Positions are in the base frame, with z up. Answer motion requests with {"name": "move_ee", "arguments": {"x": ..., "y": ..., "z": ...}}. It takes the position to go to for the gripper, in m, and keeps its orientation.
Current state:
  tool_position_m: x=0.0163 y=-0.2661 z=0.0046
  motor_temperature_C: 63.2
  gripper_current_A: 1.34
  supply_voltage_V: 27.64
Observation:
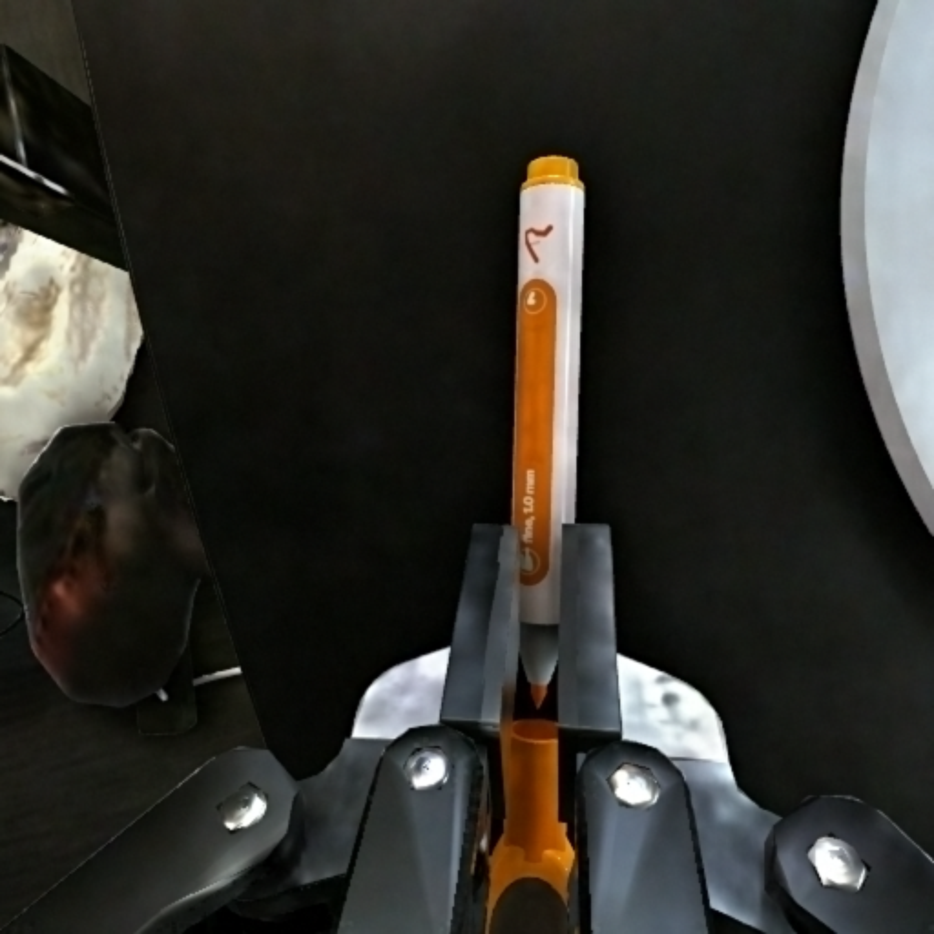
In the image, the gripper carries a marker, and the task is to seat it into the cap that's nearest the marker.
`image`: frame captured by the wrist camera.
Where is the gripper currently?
x=0.0163 y=-0.2661 z=0.0046
